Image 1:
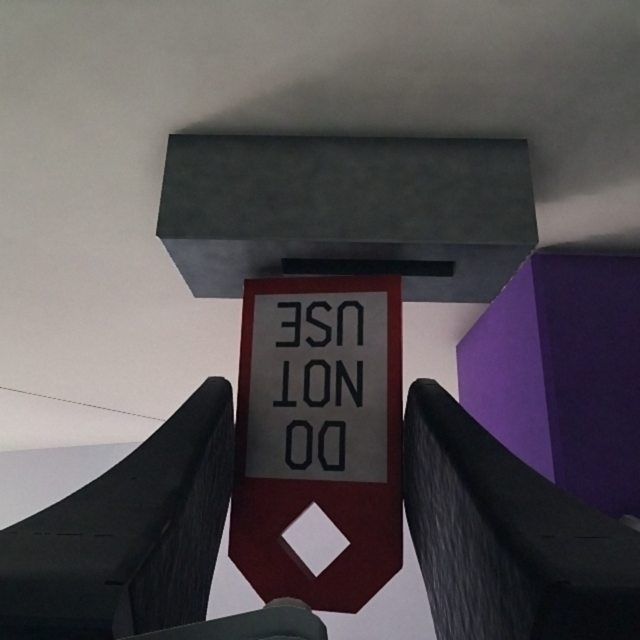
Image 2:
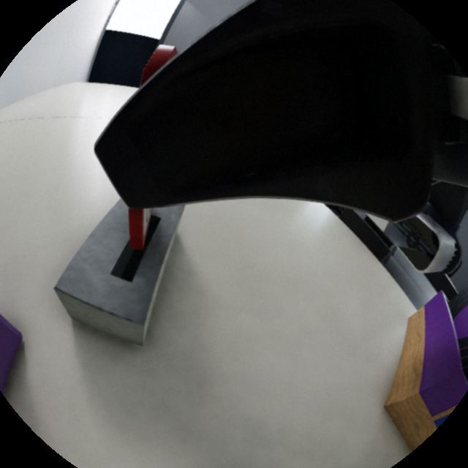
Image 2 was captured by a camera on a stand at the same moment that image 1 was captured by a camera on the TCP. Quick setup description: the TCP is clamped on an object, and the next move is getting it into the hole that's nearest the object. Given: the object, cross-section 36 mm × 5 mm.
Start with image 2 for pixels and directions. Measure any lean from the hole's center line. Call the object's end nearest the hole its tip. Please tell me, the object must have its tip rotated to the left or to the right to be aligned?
To the left.

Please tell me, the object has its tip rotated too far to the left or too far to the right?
Too far to the right.

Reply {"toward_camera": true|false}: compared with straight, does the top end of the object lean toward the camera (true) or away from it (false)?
{"toward_camera": false}

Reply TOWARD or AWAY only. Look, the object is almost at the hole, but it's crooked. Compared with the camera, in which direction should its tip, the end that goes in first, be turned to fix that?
AWAY

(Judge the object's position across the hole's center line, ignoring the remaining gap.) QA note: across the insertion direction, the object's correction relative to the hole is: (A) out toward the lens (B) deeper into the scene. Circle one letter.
A

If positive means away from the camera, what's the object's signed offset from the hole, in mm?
+10.7 mm

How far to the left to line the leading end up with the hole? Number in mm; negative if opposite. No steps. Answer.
1.2

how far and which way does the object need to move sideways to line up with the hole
1.2 mm left

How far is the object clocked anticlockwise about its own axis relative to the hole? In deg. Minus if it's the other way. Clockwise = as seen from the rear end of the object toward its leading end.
11

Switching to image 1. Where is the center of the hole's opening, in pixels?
(369, 267)

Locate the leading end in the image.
(322, 279)

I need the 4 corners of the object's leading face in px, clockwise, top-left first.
(243, 278), (401, 273), (402, 280), (250, 284)

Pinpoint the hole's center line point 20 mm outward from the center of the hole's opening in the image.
(369, 352)

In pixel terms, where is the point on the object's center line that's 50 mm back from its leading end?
(315, 508)

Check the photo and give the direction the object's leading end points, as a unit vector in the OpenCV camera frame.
[0.03, -0.98, 0.22]

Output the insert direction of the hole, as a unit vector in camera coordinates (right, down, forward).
[0.02, -0.94, 0.33]

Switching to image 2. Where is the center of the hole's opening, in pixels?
(138, 241)

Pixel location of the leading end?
(144, 221)

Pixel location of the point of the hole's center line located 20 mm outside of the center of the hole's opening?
(144, 201)

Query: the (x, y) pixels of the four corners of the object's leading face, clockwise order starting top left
(145, 200), (155, 201), (142, 250), (130, 249)

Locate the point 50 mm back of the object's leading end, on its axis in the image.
(157, 103)

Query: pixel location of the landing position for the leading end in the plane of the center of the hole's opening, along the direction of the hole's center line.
(143, 225)

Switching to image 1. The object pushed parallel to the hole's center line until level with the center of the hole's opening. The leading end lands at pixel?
(322, 270)

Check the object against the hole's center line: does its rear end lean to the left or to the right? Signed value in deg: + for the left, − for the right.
1

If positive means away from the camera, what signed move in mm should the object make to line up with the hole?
-1.5 mm

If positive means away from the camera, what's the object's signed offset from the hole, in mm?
+1.5 mm
